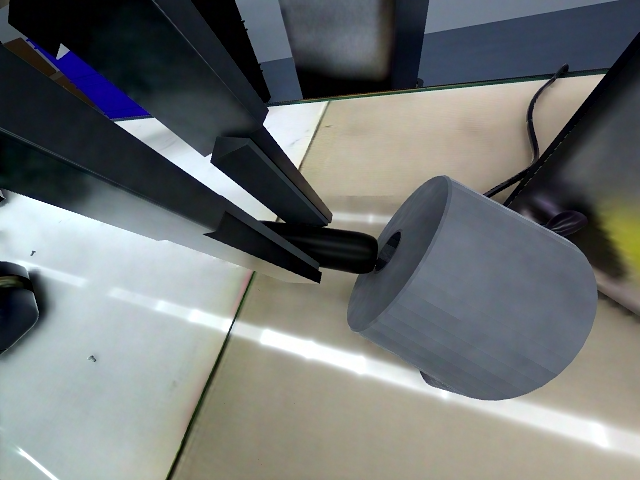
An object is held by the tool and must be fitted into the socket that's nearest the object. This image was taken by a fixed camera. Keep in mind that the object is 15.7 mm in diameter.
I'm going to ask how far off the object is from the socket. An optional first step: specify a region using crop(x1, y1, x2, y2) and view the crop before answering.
crop(230, 150, 430, 350)
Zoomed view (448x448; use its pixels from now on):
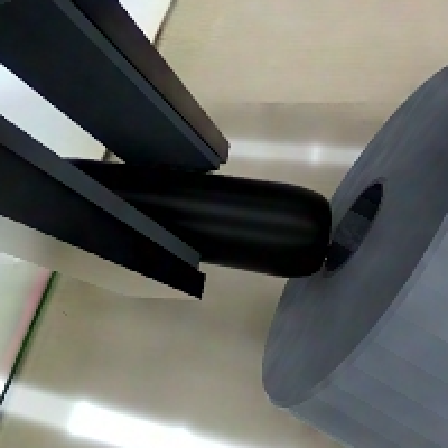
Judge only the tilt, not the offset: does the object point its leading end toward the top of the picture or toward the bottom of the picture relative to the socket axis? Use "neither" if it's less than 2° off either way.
Up
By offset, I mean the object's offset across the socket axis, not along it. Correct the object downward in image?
No
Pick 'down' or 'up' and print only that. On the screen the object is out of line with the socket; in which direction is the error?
down
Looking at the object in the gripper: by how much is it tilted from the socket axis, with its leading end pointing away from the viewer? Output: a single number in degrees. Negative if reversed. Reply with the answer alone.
-4
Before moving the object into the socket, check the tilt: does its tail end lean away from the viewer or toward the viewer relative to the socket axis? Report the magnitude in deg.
4° away
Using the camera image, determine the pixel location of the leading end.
(326, 236)
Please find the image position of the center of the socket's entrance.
(352, 227)
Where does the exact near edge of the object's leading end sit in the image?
(331, 241)
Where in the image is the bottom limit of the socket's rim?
(326, 271)
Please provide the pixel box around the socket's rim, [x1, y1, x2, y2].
[324, 183, 382, 271]
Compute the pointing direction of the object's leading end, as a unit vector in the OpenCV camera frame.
[0.98, 0.15, -0.14]
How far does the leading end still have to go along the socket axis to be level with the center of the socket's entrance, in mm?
2.7 mm
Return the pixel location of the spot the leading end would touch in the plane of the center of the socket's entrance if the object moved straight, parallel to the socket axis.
(340, 244)
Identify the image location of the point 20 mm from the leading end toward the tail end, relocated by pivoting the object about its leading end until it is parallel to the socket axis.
(220, 177)
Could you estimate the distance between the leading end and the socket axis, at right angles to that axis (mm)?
3.5
